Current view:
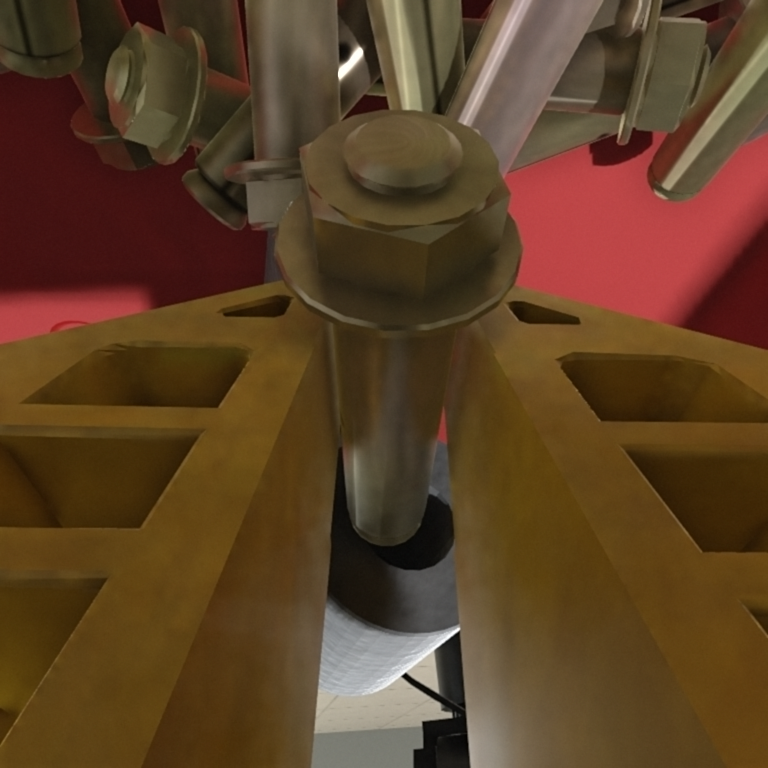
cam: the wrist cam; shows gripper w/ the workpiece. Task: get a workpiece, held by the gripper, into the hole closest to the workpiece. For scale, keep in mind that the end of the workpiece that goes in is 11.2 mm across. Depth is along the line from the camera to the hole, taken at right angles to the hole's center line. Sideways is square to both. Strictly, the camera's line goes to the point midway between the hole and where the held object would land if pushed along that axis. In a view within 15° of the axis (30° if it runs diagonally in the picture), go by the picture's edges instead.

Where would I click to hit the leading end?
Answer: [386, 511]
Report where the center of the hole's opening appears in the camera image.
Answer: [408, 521]
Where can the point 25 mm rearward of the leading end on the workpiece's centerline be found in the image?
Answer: [390, 422]
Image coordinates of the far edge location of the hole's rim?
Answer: [429, 484]
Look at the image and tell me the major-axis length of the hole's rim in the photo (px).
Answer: 99 px
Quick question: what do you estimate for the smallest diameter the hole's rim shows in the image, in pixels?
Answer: 88 px
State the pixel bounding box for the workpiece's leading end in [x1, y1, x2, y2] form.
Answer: [349, 478, 422, 547]
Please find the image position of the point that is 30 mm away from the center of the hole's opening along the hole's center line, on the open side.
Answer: [473, 419]
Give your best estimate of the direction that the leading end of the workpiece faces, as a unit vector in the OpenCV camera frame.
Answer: [-0.02, 0.58, 0.81]
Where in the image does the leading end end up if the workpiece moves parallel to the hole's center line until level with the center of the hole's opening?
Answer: [381, 520]
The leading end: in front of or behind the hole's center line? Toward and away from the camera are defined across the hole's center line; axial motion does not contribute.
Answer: in front
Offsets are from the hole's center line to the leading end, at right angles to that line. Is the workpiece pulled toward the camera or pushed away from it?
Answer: pulled
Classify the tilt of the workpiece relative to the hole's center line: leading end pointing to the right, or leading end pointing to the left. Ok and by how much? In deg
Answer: right, 10°
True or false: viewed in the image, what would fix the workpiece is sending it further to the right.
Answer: True
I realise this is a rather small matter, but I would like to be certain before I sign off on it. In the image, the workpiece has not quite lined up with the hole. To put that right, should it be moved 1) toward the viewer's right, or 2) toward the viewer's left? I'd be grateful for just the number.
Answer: 1
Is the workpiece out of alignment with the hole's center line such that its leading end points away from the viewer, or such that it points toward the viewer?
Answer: away
